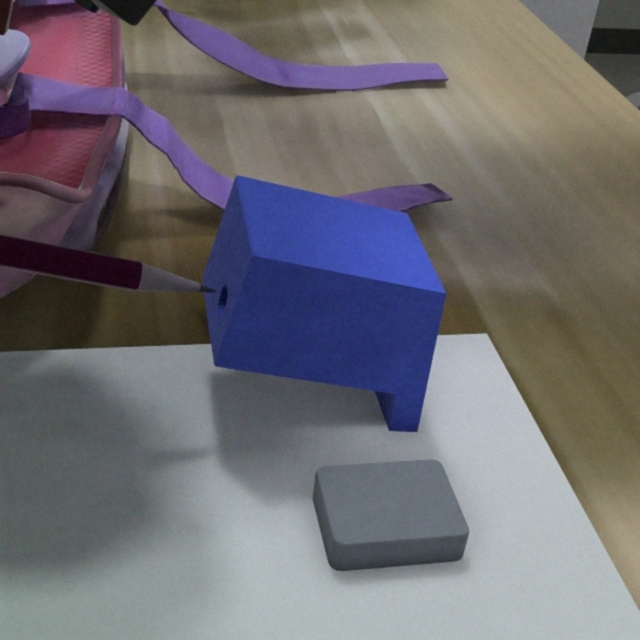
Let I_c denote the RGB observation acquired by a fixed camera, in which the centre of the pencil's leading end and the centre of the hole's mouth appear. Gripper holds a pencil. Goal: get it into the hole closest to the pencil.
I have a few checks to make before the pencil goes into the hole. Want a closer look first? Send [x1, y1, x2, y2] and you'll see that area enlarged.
[130, 210, 280, 360]
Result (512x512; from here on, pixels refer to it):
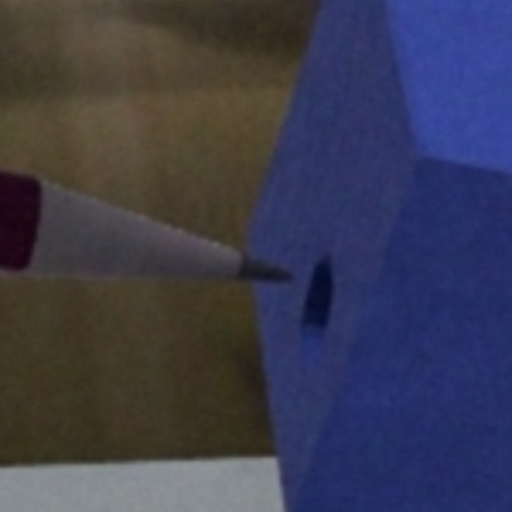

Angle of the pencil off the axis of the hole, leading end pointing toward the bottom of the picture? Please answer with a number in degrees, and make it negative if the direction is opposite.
0
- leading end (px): [291, 277]
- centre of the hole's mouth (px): [316, 310]
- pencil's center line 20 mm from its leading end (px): [43, 230]
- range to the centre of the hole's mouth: 25.7 cm
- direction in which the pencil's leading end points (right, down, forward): [0.92, 0.17, 0.36]
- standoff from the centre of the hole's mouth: 2.6 mm
